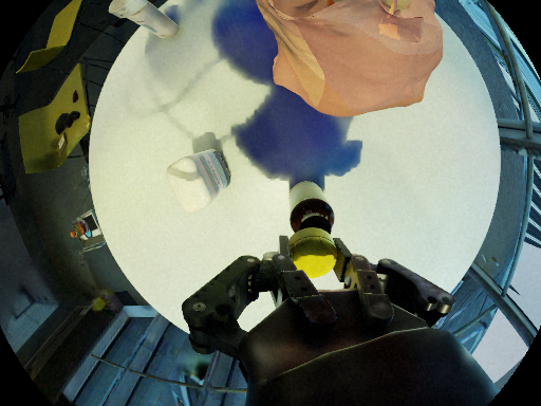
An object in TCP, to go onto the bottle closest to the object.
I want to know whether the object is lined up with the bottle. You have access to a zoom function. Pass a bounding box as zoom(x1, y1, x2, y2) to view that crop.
zoom(240, 180, 350, 290)
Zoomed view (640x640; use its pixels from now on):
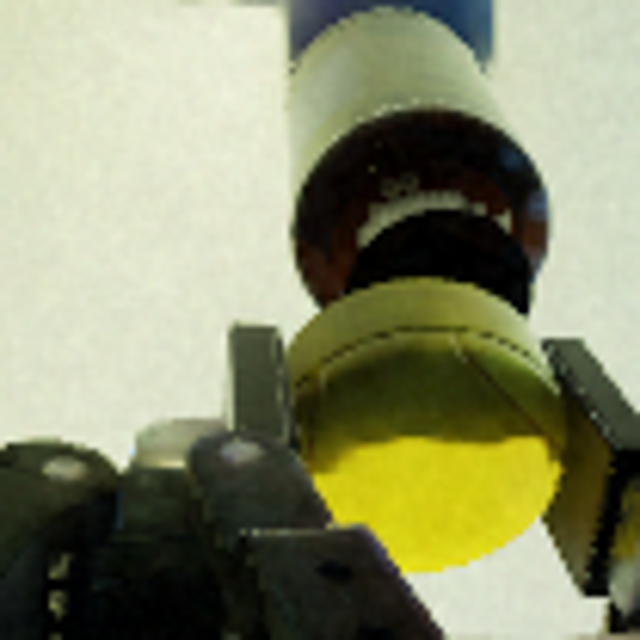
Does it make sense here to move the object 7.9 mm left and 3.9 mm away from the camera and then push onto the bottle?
No. That move goes the wrong way. Swing the object's rear end 7 degrees toward the camera, pivoting on its leading end. Shift the object 7.9 mm right and 3.9 mm away from the camera. Then guide it straight on.
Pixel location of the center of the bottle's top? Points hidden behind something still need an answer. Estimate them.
(440, 297)
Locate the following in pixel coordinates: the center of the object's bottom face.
(409, 396)
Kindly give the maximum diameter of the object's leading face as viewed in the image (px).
279 px
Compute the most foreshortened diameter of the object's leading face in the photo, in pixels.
214 px
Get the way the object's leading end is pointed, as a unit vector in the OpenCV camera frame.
[0.05, -0.44, 0.90]
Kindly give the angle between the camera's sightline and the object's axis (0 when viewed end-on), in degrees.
39 degrees
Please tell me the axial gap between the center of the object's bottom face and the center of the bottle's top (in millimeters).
33.7 mm
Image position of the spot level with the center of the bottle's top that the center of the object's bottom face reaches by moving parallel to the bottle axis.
(389, 288)
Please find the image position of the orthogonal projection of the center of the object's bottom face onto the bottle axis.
(469, 405)
